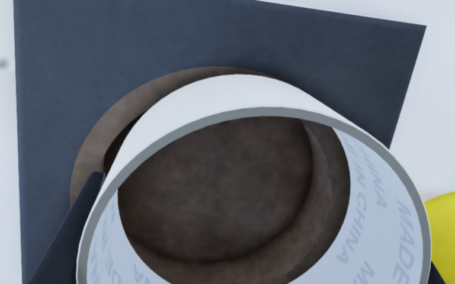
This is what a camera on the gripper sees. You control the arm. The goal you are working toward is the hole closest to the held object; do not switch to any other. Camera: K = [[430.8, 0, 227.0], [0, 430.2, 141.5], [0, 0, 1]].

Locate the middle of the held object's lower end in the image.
(236, 198)
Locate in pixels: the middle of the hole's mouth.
(215, 205)
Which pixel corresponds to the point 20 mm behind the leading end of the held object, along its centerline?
(245, 227)
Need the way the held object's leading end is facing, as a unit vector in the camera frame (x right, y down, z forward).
[-0.10, -0.28, 0.95]
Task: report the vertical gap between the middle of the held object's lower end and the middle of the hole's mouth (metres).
0.0077 m
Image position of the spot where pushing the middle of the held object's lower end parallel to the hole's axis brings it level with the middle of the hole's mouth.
(233, 187)
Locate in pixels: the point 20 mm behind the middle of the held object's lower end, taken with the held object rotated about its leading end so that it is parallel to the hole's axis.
(246, 233)
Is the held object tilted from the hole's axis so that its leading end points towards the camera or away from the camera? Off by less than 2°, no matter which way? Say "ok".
away
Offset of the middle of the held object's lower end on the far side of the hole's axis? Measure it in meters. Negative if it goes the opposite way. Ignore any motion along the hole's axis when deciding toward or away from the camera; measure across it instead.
-0.0056
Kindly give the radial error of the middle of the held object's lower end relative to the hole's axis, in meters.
0.0093 m
